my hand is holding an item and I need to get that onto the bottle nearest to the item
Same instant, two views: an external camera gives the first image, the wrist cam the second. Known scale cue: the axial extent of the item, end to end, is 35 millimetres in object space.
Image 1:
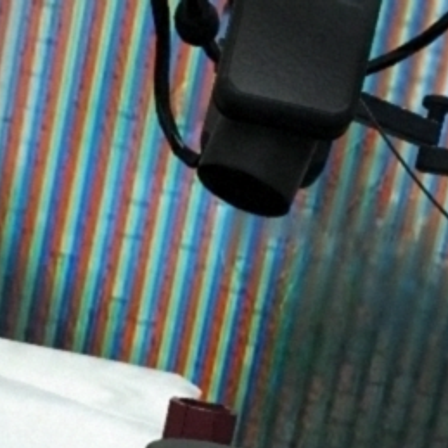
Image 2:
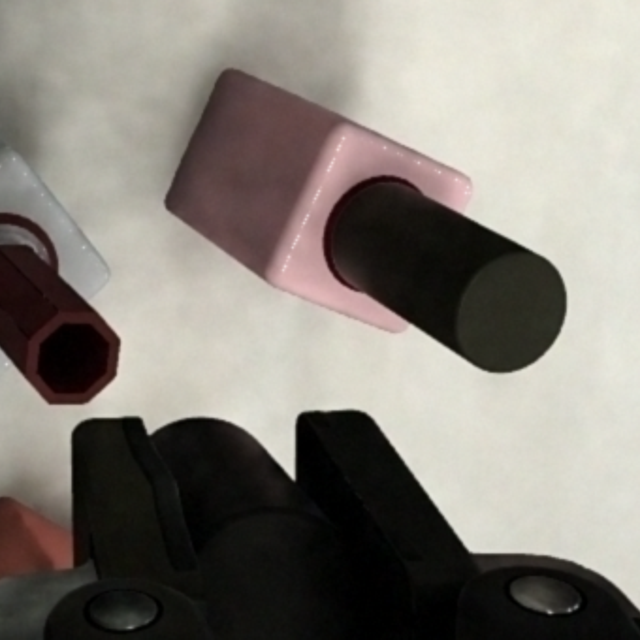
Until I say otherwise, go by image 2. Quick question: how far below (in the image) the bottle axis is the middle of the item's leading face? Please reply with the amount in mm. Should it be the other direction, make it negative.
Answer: 1.5

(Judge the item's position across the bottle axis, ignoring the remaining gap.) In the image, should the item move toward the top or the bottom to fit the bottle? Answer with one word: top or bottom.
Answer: top

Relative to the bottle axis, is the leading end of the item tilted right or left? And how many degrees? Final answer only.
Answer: right, 13°

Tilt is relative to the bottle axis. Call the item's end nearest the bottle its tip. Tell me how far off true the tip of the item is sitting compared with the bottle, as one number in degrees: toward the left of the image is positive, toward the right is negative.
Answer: -13°

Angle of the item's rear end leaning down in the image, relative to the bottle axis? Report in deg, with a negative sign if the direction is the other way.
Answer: -11

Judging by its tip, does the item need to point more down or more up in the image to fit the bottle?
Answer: up

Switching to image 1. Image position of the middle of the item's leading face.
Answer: (242, 192)

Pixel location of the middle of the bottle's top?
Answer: (205, 405)

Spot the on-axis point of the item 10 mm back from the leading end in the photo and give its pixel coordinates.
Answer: (264, 140)

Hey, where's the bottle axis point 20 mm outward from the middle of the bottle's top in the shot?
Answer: (229, 292)

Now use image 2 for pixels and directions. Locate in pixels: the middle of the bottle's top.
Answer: (73, 358)

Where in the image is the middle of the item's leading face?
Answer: (199, 497)

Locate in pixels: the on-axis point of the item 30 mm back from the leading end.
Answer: (260, 590)

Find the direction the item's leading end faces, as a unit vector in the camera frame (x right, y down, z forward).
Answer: [-0.06, -0.04, 1.00]

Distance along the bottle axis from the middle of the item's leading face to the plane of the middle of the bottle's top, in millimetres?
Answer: 36.6 mm

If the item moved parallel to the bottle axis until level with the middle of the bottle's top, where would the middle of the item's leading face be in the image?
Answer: (80, 369)

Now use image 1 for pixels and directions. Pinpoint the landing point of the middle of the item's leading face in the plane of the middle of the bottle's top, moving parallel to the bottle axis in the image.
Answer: (196, 404)

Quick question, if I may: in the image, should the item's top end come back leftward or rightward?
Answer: It should come back 10° leftward.

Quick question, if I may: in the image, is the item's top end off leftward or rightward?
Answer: It is off 10° rightward.
